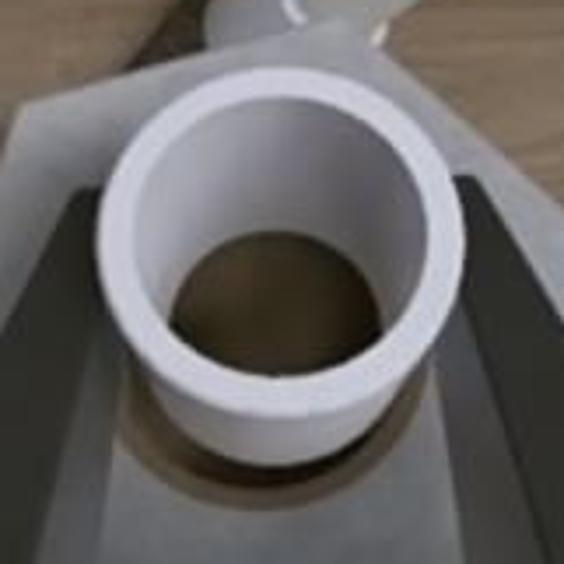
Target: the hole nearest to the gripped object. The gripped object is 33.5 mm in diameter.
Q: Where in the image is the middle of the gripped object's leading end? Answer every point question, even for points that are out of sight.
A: (274, 331)
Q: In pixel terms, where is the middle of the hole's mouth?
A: (259, 338)
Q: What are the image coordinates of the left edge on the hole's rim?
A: (109, 341)
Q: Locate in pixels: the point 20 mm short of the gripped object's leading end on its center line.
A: (277, 290)
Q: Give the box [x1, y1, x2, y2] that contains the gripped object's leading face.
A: [140, 205, 408, 465]
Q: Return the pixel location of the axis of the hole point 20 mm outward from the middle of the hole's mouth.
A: (258, 312)
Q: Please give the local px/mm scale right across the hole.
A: 7.9
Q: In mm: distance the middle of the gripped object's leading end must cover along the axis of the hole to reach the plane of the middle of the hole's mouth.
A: Unclear when looking along the axis: roughly 0 to 13 mm. A look from the side would settle it.
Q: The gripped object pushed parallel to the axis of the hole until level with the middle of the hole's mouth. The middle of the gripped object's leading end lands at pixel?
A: (274, 335)
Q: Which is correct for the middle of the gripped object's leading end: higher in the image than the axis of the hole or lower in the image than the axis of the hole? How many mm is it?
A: higher, 0.4 mm
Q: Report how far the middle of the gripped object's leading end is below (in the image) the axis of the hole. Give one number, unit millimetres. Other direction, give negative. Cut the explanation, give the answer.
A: -0.4
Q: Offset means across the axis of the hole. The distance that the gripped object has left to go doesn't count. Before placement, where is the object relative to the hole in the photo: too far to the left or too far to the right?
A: It's too far to the right.
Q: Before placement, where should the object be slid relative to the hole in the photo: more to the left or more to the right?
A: It should be slid more to the left.
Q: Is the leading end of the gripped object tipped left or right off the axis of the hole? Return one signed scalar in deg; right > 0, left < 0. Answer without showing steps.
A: -0.5
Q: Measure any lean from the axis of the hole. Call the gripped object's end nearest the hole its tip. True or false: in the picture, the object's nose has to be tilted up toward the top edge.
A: True
